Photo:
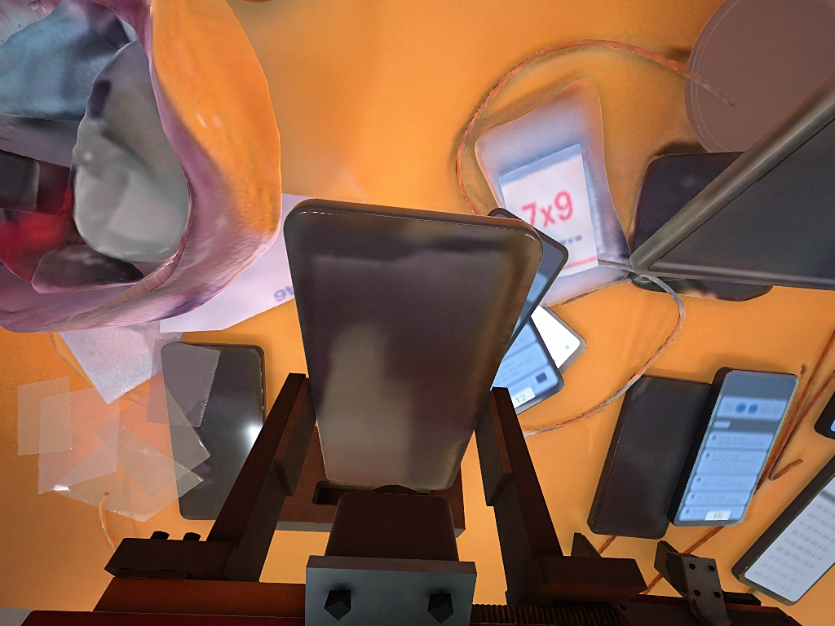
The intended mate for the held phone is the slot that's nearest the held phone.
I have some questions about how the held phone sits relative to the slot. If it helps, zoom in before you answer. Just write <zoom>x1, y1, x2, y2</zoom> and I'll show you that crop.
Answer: <zoom>110, 206, 530, 626</zoom>
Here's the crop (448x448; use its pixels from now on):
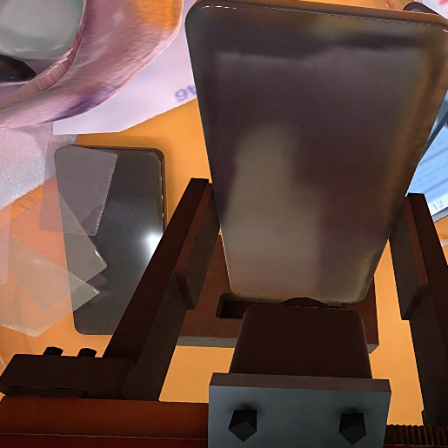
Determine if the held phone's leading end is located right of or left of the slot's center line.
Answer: right
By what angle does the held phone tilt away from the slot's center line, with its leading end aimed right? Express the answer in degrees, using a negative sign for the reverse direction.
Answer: 0
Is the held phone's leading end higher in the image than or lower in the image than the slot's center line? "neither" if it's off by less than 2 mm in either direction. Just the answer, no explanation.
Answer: neither
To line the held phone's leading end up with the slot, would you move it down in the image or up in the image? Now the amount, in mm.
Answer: down, 1.5 mm
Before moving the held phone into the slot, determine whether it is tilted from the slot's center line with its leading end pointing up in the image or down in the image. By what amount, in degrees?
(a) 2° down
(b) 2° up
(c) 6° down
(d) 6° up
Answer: c
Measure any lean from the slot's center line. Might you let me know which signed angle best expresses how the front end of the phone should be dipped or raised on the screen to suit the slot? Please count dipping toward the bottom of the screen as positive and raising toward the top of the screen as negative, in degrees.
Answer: -6°
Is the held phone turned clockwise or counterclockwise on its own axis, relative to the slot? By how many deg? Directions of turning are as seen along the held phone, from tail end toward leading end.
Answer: 0°
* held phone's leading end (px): [298, 293]
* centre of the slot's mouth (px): [282, 308]
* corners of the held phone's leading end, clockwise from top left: [242, 282], [355, 289], [356, 304], [238, 297]
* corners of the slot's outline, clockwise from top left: [220, 292], [345, 299], [346, 324], [214, 317]
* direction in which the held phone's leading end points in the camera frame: [-0.10, 0.77, 0.63]
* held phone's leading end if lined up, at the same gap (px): [282, 295]
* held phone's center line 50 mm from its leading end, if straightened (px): [302, 258]
